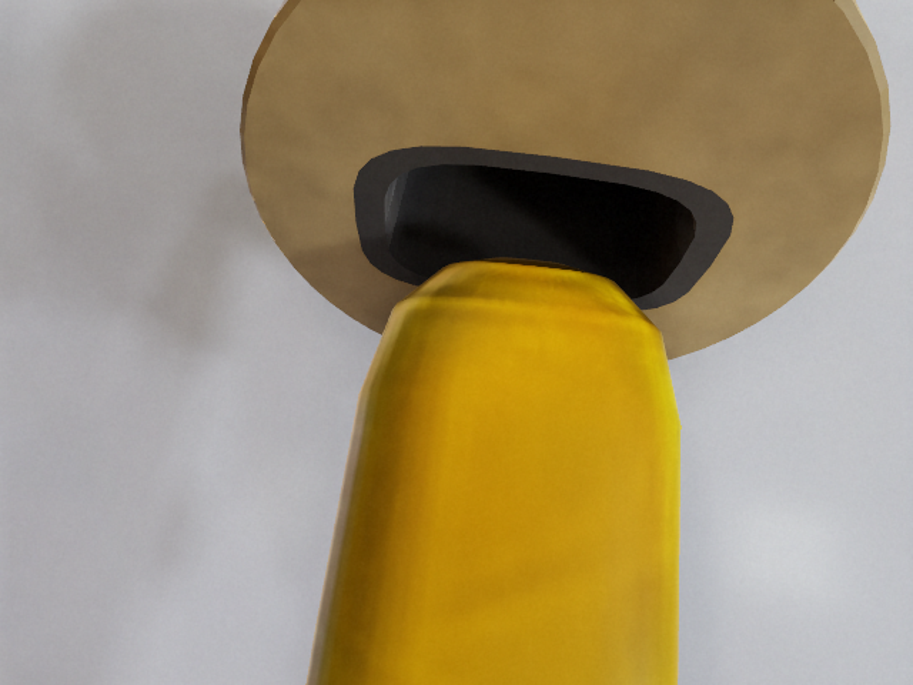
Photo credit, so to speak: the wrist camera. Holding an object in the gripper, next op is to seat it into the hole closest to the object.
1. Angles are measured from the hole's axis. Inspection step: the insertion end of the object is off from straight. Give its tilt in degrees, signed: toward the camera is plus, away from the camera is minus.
15°

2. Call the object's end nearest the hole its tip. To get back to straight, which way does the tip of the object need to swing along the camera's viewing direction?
Away from the camera
